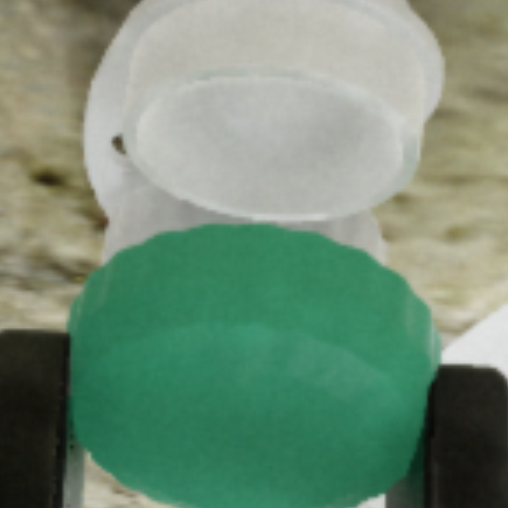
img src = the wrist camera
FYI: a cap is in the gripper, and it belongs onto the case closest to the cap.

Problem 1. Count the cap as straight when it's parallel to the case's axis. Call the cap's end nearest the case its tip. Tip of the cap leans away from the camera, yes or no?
Yes

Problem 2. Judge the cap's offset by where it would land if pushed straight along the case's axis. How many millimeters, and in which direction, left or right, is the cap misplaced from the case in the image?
0.7 mm, right

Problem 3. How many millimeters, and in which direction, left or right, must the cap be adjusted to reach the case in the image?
0.7 mm, left

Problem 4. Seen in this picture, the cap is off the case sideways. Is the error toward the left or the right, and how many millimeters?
Toward the right, 0.7 mm
